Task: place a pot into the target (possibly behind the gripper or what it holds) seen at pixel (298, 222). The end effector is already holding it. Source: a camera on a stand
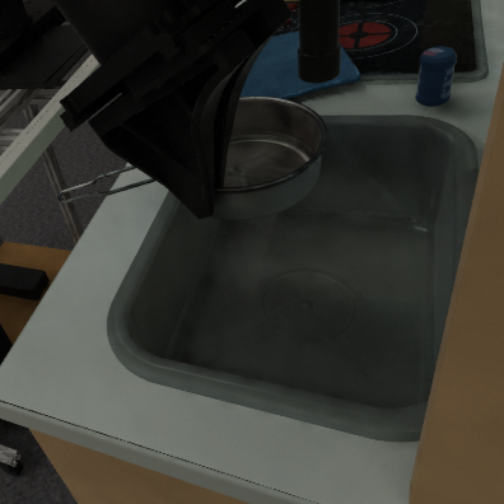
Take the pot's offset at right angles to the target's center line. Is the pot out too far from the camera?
Yes
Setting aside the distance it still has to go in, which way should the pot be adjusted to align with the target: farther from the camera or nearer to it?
Nearer
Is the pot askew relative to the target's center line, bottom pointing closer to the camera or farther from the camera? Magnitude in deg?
0.4° closer
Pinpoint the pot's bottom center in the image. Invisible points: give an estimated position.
(243, 177)
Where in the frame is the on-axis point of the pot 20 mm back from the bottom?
(240, 151)
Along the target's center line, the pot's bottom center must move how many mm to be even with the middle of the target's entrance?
17.0 mm
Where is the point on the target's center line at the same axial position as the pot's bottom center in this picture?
(298, 200)
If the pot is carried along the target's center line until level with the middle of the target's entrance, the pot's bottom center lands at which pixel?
(245, 197)
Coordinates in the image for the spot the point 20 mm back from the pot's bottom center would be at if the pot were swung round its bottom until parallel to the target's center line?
(240, 151)
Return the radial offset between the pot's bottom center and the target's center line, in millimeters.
40.8
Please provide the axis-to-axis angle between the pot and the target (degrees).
0.4
